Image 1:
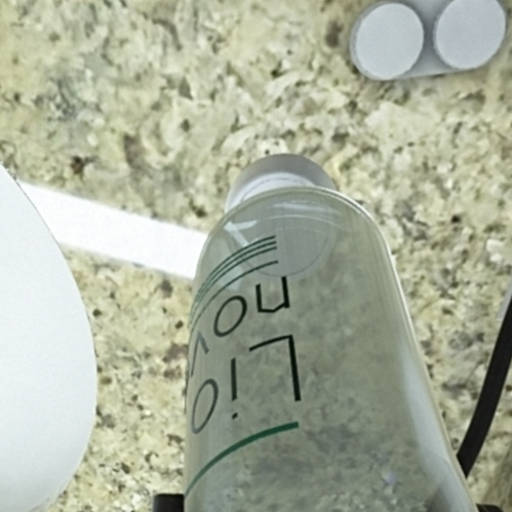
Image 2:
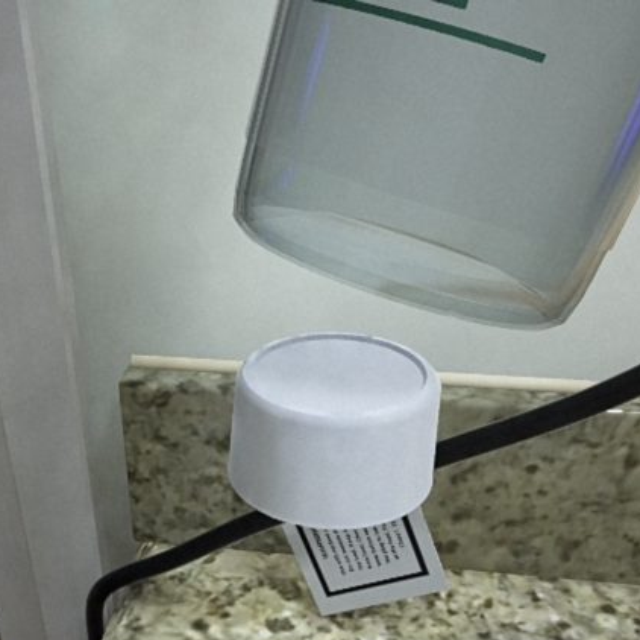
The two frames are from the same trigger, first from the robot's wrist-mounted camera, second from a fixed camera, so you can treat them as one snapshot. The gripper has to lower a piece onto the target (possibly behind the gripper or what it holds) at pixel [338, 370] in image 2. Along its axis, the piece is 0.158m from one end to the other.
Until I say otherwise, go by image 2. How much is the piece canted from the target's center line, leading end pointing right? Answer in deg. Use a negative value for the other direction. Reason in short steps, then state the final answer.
Leading end at x=395, y=270
30 mm back along its center line: x=475, y=49
If it were straight, that would be at x=425, y=43
The difference has a component of 52.8 px right
At about 7.5 px/mm, that's 52.8 / 7.5 = 7.0 mm
Its rear end leans asin(7.0 / 30) = 13° that way, so its leading end points left
Final answer: -13
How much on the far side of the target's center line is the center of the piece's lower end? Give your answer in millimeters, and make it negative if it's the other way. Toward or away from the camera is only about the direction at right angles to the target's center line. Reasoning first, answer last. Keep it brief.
Image 2: leading end at x=395, y=270, target at x=338, y=370
Image 1: leading end at x=290, y=272, target at x=280, y=229
Let g be the gap along the axis, d the offset away from image 2's camera, and s the offset to the right in image 2
s ≈ 7.5 mm
In image 2 it looks 15.5 mm out along the axis: 0.91 g + 0.42 d - 0.01 s = 15.5
In image 1 it looks 4.8 mm across the axis (right is positive): 0.99 d - 0.15 s = 4.8
Solving: g = 14.4 mm, d = 6.0 mm
Final answer: 6.0
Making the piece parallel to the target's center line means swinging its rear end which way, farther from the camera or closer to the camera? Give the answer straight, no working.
closer
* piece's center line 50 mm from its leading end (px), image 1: x=305, y=384
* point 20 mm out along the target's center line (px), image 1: x=277, y=246
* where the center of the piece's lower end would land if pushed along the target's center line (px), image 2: x=384, y=357
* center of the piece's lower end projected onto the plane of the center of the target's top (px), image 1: x=292, y=258
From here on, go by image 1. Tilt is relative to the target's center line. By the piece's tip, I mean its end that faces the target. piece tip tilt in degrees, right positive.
-6
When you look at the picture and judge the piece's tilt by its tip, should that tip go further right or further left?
The tip should go further right.
